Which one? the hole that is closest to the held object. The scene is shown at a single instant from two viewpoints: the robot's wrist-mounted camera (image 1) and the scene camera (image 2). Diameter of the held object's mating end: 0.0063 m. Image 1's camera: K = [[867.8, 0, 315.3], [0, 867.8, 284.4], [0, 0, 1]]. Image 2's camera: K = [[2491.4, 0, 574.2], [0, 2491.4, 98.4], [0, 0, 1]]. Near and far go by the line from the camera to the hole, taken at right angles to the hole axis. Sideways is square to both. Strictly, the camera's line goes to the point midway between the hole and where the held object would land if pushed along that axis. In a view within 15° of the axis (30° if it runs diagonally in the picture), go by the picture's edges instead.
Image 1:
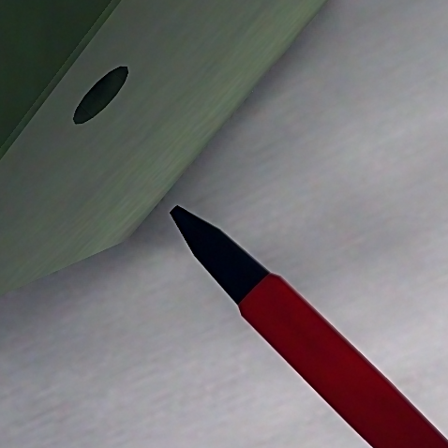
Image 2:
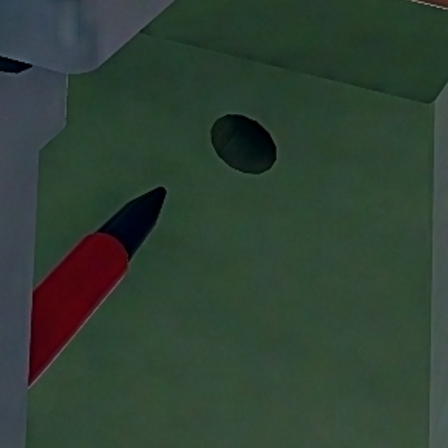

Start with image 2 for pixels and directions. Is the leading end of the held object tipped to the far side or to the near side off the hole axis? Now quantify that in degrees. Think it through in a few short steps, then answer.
If it were straight, the held object would be seen about 46° from end-on
It's seen about 46° from end-on
Its back end leans 46 - 46 = 0°
Answer: 0°
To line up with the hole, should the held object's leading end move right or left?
Right
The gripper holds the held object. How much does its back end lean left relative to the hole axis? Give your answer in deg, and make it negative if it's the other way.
+2
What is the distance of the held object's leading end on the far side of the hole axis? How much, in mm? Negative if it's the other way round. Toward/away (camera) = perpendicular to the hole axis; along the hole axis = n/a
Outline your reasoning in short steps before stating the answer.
Image 2: leading end at (161, 191), hole at (243, 144)
Image 1: leading end at (173, 209), hole at (101, 95)
Let g be the gap along the axis, d the offset away from image 2's camera, and s the offset to the right in image 2
s ≈ -3.9 mm
In image 2 it looks 9.4 mm out along the axis: 0.7 g + 0.71 d + 0.01 s = 9.4
In image 1 it looks 13.1 mm out along the axis: 0.96 g + 0.28 d + 0.07 s = 13.1
Solving: g = 14.1 mm, d = -0.6 mm
Answer: -0.6
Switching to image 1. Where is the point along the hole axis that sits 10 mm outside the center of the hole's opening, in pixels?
(169, 159)
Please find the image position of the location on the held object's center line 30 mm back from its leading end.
(374, 408)
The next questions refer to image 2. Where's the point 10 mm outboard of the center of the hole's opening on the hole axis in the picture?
(204, 194)
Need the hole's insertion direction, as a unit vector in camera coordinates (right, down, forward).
[0.33, -0.54, 0.77]
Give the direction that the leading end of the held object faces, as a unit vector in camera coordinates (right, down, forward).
[0.35, -0.51, 0.79]
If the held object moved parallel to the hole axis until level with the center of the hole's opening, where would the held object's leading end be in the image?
(219, 119)
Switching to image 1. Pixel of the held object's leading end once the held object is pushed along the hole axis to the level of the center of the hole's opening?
(74, 116)
